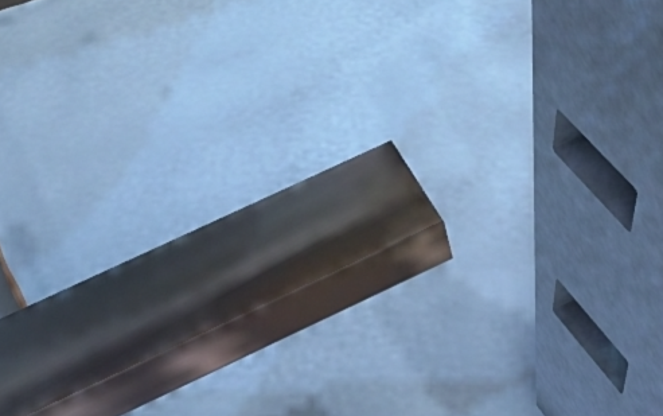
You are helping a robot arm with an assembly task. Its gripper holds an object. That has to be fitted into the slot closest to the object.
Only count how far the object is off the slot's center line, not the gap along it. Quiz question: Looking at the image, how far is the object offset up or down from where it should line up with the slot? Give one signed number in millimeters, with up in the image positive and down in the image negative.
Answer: +5.7 mm
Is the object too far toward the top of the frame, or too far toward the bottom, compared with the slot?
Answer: Too far toward the top
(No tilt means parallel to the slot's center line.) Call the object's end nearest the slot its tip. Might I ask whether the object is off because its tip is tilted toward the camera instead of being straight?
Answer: Yes
